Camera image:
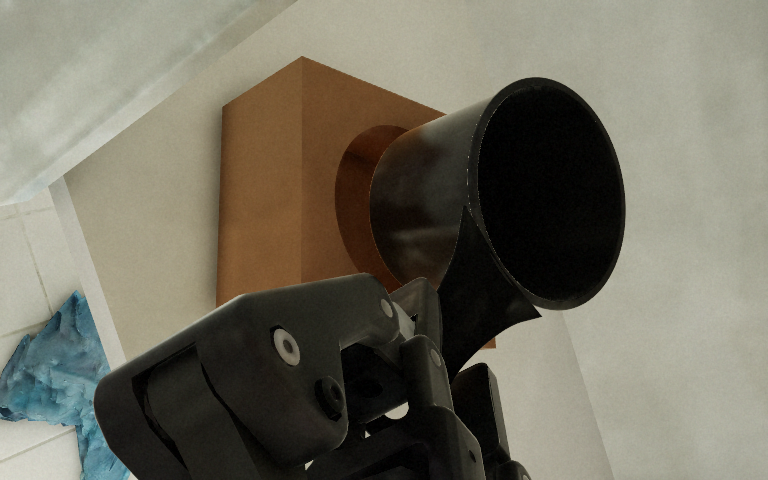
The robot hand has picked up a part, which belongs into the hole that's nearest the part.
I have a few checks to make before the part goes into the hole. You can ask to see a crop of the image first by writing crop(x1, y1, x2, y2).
crop(310, 0, 760, 450)
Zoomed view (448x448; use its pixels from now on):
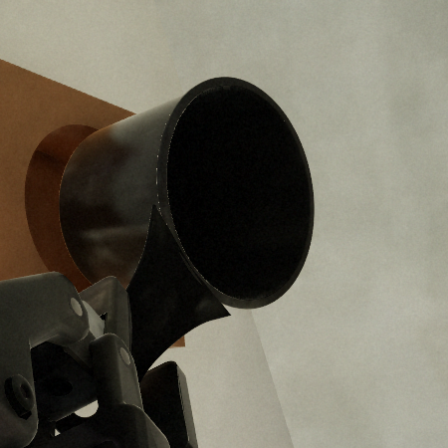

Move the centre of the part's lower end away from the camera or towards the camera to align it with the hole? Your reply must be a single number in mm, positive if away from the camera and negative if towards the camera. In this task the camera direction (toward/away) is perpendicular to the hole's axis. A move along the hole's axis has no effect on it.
-9.7

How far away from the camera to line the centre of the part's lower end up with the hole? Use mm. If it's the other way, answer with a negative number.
-9.7

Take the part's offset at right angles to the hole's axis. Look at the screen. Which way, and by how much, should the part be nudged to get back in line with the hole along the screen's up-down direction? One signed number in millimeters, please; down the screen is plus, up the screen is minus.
-3.7 mm

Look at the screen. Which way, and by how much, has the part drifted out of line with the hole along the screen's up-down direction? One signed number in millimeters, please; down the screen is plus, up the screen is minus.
+3.7 mm

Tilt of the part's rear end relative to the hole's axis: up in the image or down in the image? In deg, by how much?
down, 4°

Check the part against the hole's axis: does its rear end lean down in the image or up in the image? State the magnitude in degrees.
down, 4°

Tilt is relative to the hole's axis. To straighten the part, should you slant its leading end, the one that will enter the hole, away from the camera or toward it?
toward

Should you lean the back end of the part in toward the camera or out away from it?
away
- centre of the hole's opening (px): [95, 213]
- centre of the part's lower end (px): [126, 213]
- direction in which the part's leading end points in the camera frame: [-0.59, 0.09, 0.80]
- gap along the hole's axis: 7.1 mm
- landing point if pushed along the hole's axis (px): [113, 217]
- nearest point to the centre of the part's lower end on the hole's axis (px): [108, 209]
